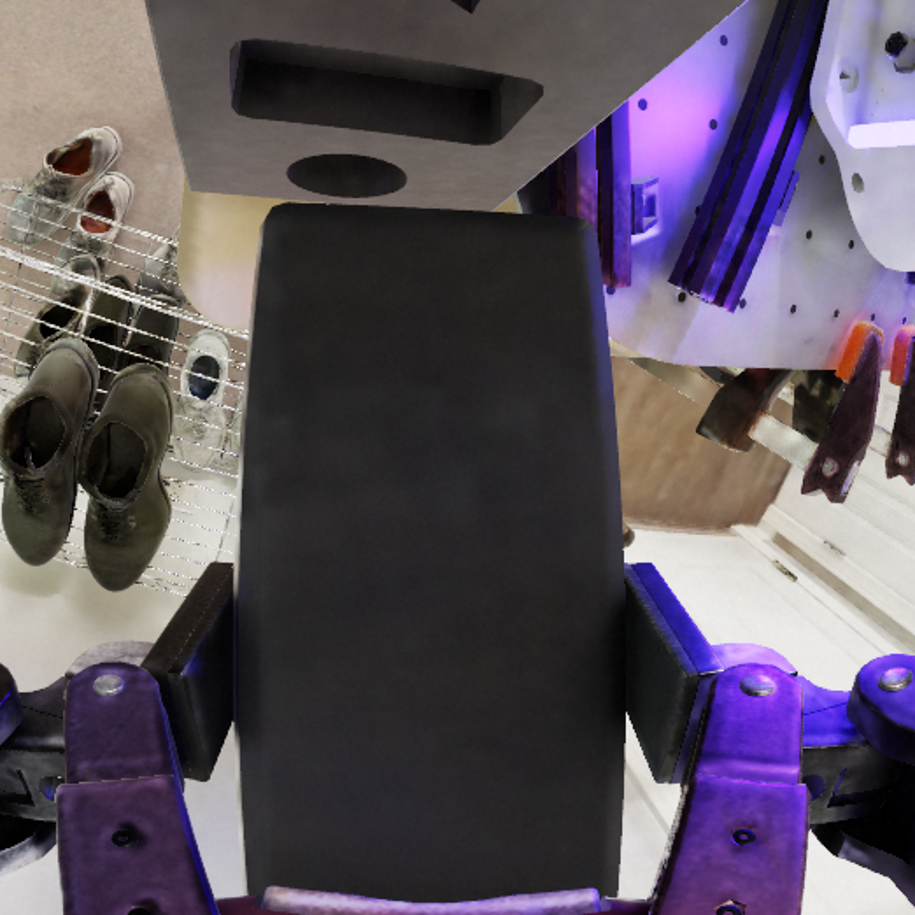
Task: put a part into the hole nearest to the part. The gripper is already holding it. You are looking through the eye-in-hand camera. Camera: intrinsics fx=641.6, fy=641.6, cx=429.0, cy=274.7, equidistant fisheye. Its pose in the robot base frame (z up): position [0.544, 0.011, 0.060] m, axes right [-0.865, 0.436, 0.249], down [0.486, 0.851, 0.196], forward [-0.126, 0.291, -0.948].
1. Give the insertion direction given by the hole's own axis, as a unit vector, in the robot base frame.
[-0.52, -0.76, -0.39]

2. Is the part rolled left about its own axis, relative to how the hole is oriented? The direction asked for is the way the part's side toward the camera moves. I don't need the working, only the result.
Yes

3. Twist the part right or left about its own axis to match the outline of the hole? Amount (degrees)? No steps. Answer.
Right, 9°
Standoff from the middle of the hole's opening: 0.0326 m
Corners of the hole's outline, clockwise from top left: (229, 36), (553, 84), (493, 148), (231, 116)

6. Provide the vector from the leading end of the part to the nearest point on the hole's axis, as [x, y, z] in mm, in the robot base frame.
[9.4, -5.1, -2.7]
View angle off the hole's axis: 62°
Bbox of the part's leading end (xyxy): [268, 194, 594, 274]
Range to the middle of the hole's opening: 14.5 cm

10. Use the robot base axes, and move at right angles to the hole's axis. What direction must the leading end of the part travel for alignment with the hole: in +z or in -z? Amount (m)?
-z, 0.0027 m

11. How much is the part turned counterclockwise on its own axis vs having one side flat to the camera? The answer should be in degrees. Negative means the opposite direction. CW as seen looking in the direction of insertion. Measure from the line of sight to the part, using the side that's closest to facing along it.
-6
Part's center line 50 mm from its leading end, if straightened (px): (420, 485)
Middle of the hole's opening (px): (380, 97)

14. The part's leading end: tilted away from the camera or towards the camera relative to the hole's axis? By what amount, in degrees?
Away, 11°

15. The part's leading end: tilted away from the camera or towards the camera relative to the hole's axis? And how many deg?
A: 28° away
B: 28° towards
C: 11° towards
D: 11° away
D

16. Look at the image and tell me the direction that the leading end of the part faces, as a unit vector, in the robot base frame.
[-0.49, -0.67, -0.56]
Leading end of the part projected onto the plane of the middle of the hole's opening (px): (430, 98)
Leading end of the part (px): (426, 238)
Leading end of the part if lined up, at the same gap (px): (373, 237)
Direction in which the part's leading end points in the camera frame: [0.00, -0.92, 0.40]
